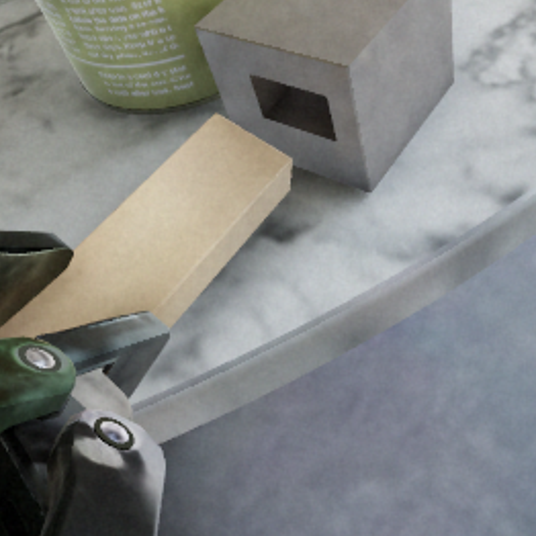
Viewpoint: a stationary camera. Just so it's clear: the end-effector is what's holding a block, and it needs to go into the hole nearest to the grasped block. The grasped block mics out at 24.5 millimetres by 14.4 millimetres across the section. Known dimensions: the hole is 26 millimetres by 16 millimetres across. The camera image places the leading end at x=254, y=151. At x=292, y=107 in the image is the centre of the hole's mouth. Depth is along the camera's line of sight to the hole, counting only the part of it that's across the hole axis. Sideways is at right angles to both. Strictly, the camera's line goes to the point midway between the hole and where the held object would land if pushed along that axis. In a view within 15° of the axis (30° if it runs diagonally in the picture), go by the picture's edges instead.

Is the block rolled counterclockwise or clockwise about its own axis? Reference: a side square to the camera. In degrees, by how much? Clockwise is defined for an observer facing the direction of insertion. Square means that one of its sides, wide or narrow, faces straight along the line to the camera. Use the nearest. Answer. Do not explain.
24 degrees counterclockwise

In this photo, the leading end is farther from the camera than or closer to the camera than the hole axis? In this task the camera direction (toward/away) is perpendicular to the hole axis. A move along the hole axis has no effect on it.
farther

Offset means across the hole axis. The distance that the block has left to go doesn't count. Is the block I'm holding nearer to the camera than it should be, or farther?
It's farther than it should be.

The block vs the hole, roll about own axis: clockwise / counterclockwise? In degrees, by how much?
18 degrees clockwise

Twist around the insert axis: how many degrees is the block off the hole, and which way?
18°, clockwise

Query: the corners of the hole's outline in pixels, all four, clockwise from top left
x=248, y=73, x=326, y=96, x=337, y=141, x=263, y=117

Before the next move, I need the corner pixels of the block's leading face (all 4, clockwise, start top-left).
x=215, y=110, x=293, y=157, x=291, y=189, x=218, y=145

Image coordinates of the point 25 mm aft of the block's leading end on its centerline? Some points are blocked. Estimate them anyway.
x=192, y=216

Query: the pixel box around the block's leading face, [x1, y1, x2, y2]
[215, 110, 293, 189]

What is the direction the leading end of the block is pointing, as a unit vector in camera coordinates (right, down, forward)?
[0.55, -0.68, 0.48]

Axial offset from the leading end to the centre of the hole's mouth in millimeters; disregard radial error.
16.9 mm

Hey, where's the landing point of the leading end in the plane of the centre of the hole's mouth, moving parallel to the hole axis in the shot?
x=290, y=110
